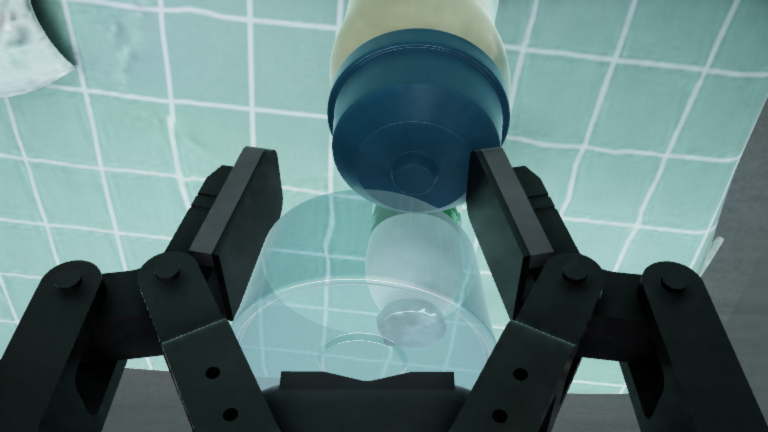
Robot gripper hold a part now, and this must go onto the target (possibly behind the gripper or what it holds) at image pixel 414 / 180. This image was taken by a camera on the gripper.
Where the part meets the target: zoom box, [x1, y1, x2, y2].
[210, 52, 590, 432]
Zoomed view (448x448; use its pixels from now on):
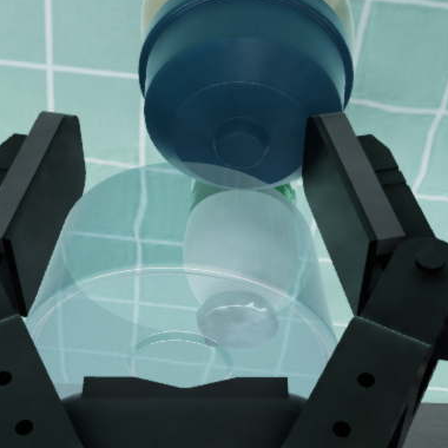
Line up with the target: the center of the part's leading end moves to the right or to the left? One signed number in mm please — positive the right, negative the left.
9
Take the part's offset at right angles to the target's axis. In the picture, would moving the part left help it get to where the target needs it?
No
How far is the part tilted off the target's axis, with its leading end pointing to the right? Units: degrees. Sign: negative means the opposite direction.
-1
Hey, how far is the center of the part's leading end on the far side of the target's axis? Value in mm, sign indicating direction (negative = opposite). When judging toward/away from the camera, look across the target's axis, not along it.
3
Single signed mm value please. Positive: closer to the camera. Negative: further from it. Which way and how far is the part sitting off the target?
-3
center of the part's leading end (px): (187, 255)
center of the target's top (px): (240, 152)
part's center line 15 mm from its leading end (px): (183, 319)
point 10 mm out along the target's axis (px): (239, 185)
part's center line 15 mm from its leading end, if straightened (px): (181, 319)
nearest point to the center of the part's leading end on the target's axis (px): (235, 250)
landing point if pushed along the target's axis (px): (197, 157)
